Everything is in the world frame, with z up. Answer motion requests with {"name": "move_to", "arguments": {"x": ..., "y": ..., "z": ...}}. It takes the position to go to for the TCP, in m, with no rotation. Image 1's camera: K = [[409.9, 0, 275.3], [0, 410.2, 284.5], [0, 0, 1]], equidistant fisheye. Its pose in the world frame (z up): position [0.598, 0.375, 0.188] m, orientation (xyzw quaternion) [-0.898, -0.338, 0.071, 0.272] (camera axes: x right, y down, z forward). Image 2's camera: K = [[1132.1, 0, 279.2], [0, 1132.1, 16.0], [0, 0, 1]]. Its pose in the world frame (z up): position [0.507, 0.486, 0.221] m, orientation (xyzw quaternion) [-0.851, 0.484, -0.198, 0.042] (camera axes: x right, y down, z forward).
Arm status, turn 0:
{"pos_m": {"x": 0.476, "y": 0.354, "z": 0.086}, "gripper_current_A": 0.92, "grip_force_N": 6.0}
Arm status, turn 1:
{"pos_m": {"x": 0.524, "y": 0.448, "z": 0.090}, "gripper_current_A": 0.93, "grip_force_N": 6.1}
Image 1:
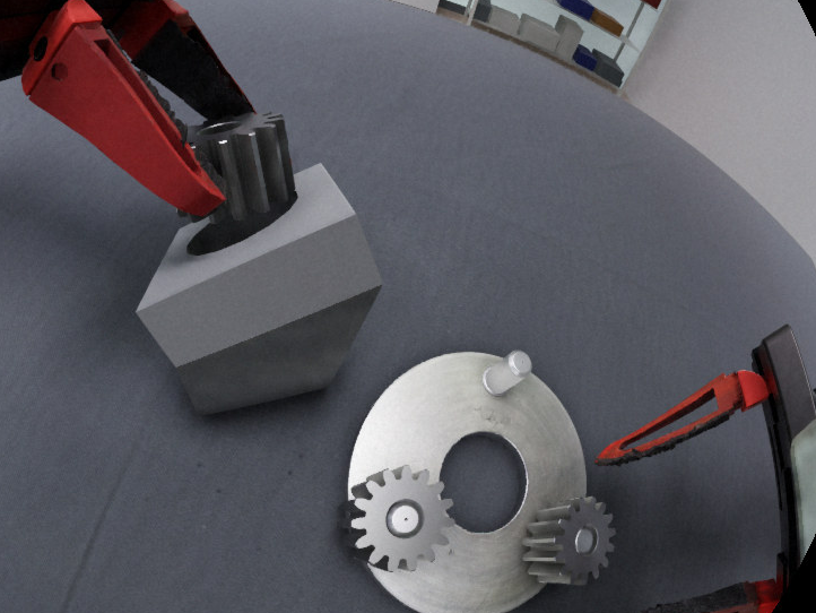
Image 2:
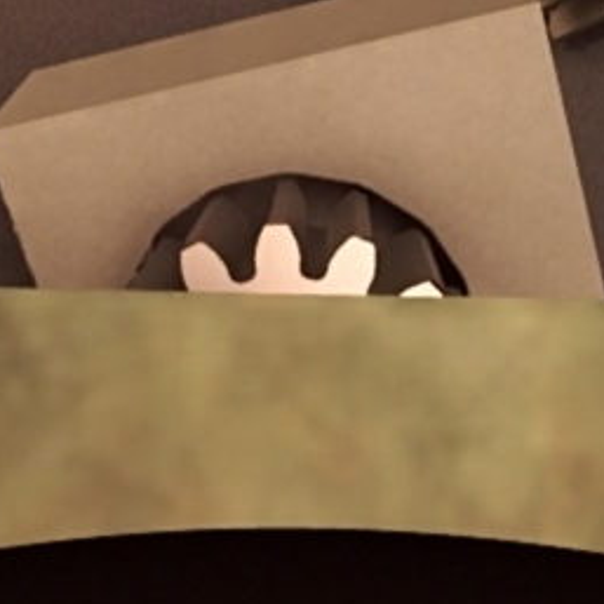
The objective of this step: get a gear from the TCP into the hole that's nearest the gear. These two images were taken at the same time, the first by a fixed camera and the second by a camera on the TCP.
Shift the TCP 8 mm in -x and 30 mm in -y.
{"name": "move_to", "arguments": {"x": 0.516, "y": 0.418, "z": 0.090}}
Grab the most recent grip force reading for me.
6.1 N
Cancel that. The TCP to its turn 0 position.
{"name": "move_to", "arguments": {"x": 0.476, "y": 0.354, "z": 0.086}}
